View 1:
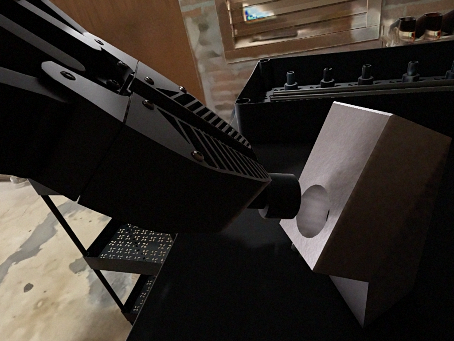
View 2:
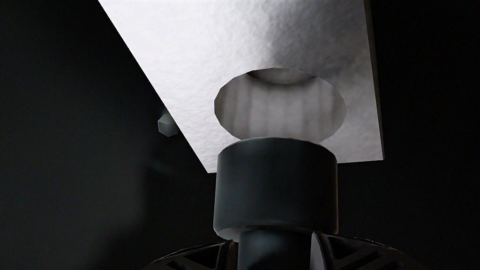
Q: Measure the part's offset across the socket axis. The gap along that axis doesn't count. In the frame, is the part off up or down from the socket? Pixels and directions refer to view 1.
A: up
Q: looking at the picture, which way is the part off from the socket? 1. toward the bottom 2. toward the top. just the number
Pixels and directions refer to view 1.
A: 2
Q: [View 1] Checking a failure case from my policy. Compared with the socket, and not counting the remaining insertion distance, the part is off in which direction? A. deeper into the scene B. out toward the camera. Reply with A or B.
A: B
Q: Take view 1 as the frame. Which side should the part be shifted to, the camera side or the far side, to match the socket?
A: The far side, 3 mm.
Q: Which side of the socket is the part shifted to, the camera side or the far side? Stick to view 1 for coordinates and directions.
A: The camera side, 3 mm.
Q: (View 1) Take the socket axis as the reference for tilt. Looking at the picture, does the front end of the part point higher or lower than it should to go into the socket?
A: higher
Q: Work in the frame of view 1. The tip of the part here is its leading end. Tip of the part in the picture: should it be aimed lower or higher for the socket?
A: lower
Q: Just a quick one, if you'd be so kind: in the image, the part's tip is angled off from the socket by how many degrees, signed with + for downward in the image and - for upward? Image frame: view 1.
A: -12.7°
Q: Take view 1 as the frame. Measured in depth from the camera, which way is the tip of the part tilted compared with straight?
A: Toward the camera
